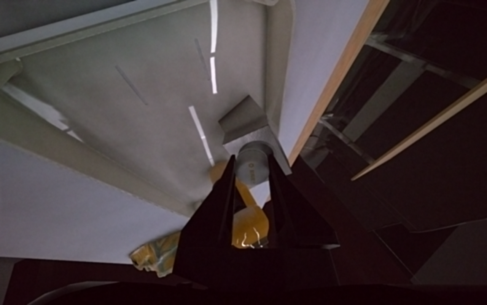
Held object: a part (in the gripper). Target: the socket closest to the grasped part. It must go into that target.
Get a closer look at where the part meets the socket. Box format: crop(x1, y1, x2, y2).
crop(200, 90, 300, 190)
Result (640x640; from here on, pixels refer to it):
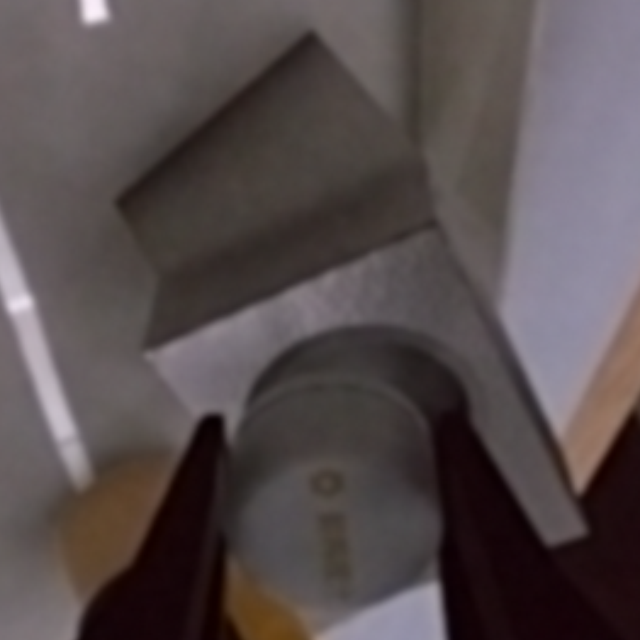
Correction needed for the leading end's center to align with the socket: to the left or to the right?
Right
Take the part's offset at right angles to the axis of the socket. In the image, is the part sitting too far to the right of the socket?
No
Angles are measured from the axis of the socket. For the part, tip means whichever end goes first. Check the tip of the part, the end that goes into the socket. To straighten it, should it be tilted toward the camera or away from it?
Toward the camera
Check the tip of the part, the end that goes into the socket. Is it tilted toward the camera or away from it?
Away from it
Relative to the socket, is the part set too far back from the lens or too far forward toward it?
Too far forward toward the lens, 8.0 mm.
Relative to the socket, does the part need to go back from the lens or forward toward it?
Back from the lens, 8.0 mm.
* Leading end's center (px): (329, 456)
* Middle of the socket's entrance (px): (365, 426)
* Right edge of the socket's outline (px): (472, 421)
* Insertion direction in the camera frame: [0.03, -0.62, 0.78]
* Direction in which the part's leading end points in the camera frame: [0.01, -0.54, 0.84]
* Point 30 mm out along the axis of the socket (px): (374, 557)
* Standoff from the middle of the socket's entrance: 16.4 mm
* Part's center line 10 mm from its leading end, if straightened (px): (331, 502)
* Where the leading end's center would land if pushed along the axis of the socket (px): (328, 391)
